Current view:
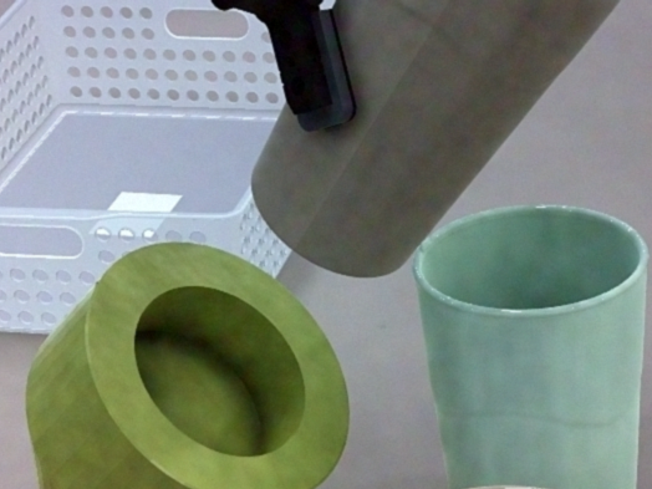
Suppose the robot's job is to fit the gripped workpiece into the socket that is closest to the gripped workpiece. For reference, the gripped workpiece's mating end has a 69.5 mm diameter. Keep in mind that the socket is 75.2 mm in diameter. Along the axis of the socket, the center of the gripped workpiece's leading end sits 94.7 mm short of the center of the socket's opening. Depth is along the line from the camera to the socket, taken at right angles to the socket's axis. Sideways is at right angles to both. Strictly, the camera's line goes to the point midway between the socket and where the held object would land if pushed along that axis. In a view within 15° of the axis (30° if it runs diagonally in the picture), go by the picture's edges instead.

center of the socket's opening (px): (221, 370)
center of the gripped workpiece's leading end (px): (330, 212)
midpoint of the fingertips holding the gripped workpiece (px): (414, 115)
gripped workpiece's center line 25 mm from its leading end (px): (361, 165)
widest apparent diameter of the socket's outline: 195 px
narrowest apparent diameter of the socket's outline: 141 px
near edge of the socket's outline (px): (170, 422)
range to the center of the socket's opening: 101.5 cm
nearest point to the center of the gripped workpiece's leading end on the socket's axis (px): (349, 241)
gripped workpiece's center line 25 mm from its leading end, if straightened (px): (367, 175)
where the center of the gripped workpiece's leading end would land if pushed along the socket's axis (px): (203, 343)
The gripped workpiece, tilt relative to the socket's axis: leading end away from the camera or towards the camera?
towards
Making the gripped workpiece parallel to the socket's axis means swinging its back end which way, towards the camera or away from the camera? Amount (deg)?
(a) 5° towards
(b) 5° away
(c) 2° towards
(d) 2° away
a
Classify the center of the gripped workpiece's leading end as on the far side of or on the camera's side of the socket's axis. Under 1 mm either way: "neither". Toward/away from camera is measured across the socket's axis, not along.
far side
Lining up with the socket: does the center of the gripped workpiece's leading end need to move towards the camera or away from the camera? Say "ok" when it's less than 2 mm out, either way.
towards
